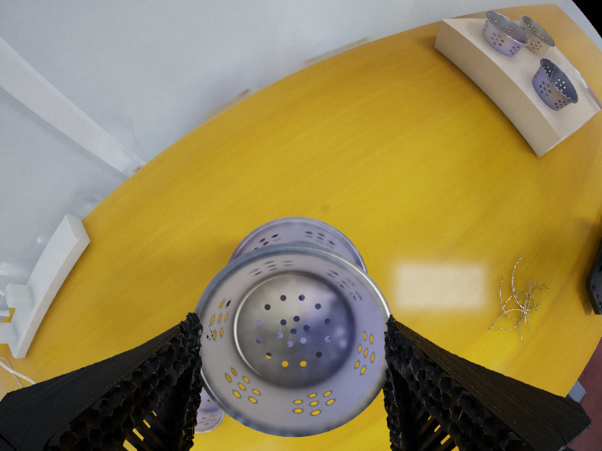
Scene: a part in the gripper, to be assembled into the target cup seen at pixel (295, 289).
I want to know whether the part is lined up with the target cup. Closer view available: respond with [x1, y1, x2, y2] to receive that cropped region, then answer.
[120, 140, 420, 440]
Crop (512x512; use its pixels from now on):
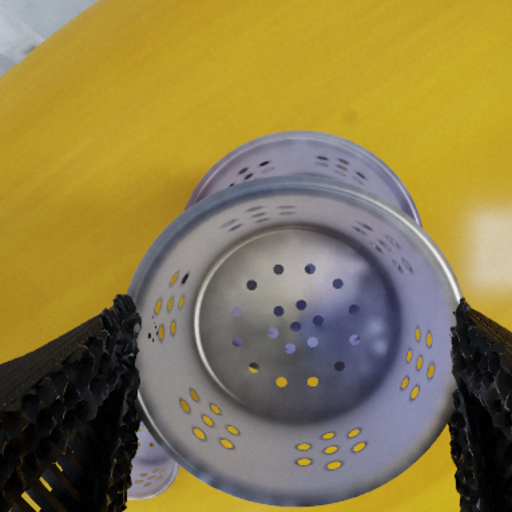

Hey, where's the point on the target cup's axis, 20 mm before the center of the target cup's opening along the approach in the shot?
[293, 256]

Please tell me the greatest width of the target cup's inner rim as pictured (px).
231

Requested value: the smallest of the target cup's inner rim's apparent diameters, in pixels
226

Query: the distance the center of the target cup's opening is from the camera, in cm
12.9 cm

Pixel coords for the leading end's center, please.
[295, 326]

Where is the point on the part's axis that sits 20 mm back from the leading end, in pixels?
[294, 340]

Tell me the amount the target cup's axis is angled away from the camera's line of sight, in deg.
4.2

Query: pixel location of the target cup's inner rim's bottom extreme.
[299, 368]

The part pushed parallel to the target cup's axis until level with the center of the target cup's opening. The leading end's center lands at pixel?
[296, 324]

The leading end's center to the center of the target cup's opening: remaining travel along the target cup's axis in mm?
Unclear when looking along the axis: about 0 to 9 mm. A side view would help.

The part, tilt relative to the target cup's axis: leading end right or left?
left

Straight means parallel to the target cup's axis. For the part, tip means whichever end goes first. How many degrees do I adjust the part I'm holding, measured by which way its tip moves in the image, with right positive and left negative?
3.8°

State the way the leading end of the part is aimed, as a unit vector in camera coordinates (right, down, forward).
[-0.02, 0.24, 0.97]

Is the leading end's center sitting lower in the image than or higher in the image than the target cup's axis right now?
lower

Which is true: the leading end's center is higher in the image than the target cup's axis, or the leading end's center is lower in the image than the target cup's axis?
lower

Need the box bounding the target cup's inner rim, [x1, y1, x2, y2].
[186, 139, 414, 367]

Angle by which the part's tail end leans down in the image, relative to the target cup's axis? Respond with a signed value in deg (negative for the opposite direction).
-1.1

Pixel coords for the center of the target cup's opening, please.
[299, 254]
